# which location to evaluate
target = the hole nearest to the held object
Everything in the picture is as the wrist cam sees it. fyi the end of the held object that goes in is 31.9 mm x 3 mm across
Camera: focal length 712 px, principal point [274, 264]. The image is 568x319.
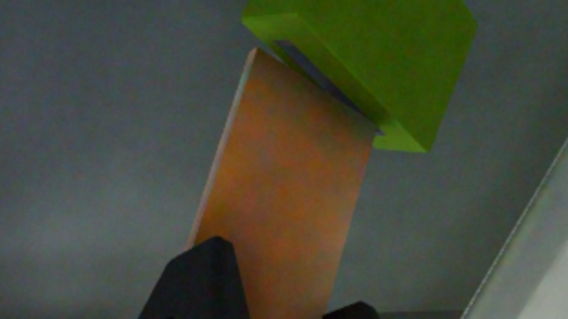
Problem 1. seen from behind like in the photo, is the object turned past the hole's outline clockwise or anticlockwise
anticlockwise

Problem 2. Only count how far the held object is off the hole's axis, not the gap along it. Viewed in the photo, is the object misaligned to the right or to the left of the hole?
Left

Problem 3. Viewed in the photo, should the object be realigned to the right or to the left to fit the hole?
Right

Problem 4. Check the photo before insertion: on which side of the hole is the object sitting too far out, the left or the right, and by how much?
The left, 3 mm

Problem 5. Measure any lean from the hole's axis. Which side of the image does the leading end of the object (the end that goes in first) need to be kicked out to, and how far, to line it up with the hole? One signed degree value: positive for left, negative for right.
-5.2°

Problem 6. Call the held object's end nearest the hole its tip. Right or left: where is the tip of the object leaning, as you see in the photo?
left

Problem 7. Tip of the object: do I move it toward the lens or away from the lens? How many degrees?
Toward the lens, 5.6°

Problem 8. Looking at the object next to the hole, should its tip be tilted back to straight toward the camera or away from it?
Its tip should be tilted back toward the camera.
